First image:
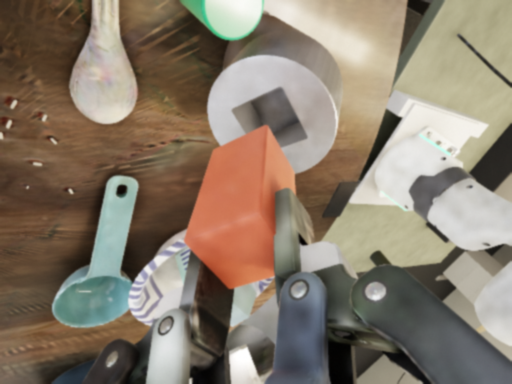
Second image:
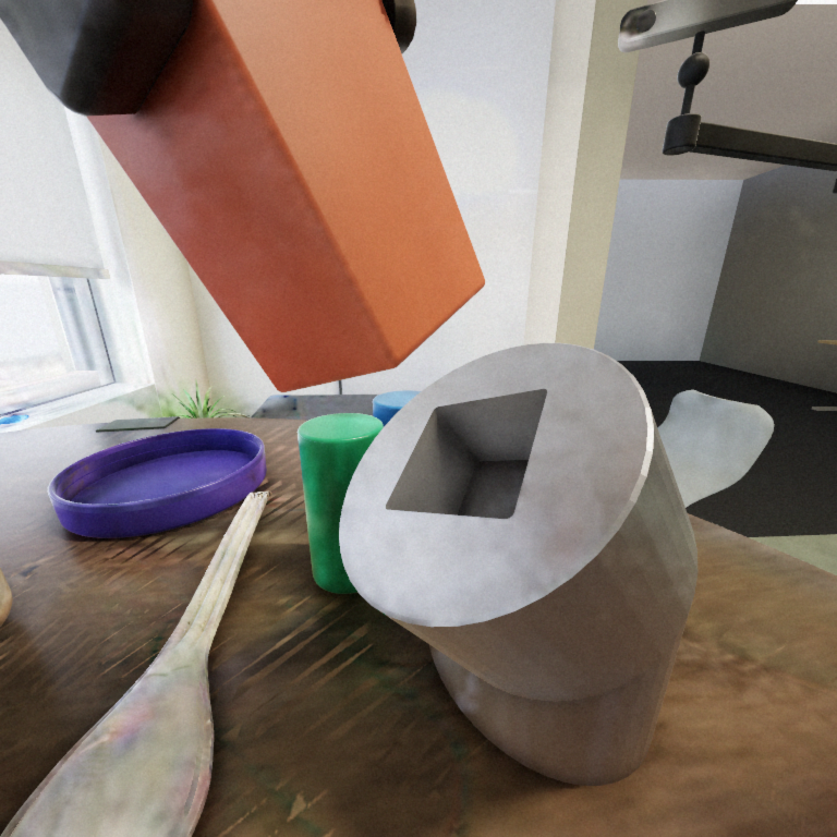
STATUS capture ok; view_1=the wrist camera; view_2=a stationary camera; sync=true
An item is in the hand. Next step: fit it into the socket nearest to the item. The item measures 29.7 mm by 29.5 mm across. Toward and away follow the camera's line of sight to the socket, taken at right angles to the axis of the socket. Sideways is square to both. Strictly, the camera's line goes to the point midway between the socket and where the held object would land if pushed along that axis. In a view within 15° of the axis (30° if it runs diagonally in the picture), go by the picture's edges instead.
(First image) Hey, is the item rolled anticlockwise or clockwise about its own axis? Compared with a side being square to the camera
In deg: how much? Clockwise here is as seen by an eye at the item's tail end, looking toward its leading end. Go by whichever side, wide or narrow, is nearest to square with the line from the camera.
anticlockwise, 35°

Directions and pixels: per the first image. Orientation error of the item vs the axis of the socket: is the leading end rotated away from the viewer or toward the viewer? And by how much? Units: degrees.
away, 8°

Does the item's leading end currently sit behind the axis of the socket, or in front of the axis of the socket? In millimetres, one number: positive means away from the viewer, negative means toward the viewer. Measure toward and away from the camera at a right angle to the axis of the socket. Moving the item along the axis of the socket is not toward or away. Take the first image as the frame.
2.2

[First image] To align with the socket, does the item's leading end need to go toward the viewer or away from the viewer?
toward

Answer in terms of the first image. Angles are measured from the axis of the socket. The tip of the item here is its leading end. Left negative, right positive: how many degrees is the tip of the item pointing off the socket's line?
-9°

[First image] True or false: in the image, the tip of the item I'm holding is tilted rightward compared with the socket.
False

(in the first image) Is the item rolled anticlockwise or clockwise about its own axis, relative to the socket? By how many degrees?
clockwise, 1°

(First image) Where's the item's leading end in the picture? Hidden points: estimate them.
(254, 160)

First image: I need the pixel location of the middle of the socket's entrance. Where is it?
(269, 123)

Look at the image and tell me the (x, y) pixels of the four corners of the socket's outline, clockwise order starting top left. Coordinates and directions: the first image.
(230, 109), (281, 85), (308, 138), (259, 155)

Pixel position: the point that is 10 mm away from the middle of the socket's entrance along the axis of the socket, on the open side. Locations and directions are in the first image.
(265, 133)

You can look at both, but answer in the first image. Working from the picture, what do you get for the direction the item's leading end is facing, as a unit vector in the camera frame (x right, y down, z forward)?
[0.07, -0.62, 0.78]

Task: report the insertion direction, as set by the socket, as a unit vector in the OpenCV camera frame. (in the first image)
[0.26, -0.65, 0.72]

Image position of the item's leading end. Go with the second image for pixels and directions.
(383, 340)

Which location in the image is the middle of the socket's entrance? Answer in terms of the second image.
(464, 449)

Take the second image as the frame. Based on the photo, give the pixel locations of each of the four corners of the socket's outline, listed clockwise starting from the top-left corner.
(434, 407), (549, 387), (512, 519), (383, 509)

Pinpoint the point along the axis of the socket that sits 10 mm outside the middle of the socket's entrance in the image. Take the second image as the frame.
(440, 420)

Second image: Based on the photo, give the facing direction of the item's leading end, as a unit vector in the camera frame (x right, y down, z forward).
[0.43, 0.81, 0.41]

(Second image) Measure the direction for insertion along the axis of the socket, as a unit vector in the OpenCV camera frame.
[0.55, 0.67, 0.50]

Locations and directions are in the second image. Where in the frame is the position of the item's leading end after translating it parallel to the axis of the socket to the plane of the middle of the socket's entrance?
(470, 453)

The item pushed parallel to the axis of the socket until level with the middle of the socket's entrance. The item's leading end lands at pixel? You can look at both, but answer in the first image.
(269, 127)
